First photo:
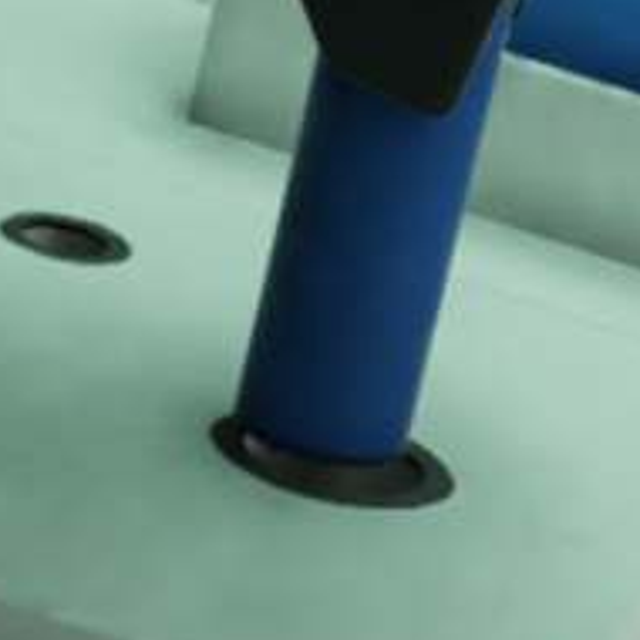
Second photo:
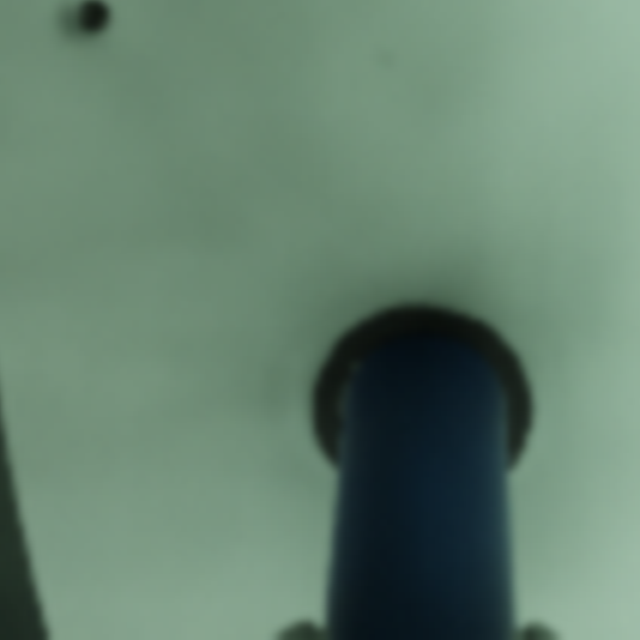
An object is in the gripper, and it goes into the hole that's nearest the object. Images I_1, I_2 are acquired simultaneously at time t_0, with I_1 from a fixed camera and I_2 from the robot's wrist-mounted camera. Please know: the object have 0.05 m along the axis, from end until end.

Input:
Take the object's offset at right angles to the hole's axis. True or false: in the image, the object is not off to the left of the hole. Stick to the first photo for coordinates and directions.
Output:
False
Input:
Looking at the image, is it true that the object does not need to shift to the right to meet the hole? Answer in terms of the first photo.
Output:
No
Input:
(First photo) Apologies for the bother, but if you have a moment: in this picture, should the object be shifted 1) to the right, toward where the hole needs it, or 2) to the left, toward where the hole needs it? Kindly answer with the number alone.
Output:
1
